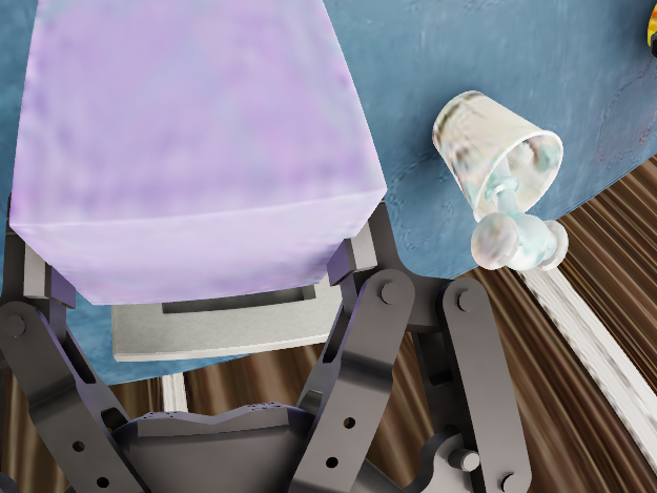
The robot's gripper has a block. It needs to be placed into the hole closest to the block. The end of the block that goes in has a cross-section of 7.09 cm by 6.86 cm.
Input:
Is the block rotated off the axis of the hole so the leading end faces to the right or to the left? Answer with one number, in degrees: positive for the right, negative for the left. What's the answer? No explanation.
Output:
7
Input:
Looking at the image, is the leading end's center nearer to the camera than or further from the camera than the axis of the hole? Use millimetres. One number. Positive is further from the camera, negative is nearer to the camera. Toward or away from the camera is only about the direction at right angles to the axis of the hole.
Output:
-20.8
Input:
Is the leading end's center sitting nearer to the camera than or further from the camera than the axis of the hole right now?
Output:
Nearer
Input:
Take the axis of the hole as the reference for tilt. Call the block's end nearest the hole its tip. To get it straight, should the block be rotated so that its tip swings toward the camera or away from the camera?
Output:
Toward the camera
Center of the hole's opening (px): (233, 239)
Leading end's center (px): (197, 200)
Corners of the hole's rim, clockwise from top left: (154, 178), (291, 171), (316, 298), (162, 314)
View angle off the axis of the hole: 21°
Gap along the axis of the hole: 79.2 mm
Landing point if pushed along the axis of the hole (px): (182, 264)
